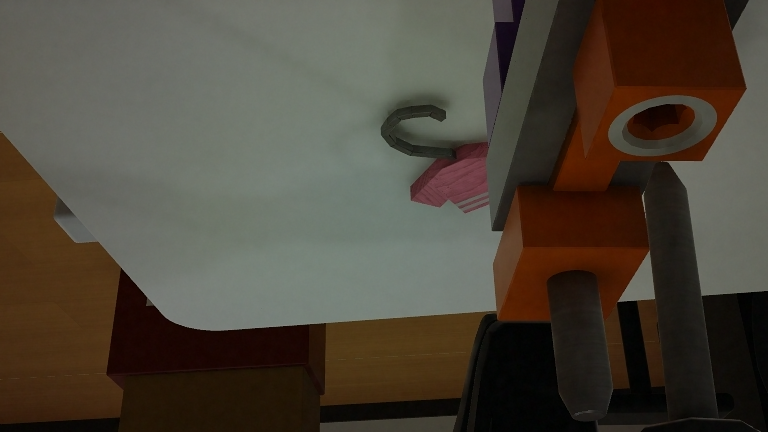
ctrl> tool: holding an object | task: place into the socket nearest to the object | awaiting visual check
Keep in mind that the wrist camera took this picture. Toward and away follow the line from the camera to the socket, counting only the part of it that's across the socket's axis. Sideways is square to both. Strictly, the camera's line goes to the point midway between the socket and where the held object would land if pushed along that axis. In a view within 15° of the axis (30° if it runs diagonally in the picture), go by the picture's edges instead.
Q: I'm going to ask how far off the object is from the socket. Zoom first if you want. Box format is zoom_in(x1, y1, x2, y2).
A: zoom_in(408, 20, 768, 380)
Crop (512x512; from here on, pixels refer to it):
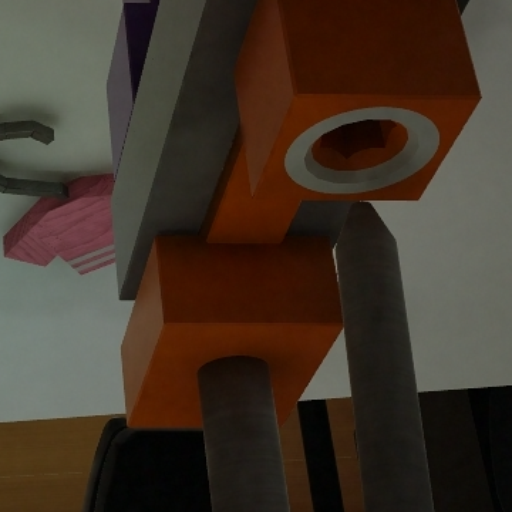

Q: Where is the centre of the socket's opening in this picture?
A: (361, 152)

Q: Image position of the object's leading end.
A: (360, 204)

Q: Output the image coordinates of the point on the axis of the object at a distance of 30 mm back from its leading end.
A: (395, 482)

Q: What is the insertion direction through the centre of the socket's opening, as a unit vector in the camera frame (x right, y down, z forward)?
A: [-0.02, -0.87, 0.49]

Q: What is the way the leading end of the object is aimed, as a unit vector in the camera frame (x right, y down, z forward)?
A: [0.04, -0.87, 0.49]

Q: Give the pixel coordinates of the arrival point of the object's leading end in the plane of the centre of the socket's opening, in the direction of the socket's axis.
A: (356, 182)

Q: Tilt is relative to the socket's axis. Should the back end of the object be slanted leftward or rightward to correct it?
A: It should be slanted rightward.

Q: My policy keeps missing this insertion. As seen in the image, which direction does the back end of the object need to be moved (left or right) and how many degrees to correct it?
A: Right, 3.2 degrees

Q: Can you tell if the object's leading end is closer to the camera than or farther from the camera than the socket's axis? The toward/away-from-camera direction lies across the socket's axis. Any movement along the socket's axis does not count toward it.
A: farther
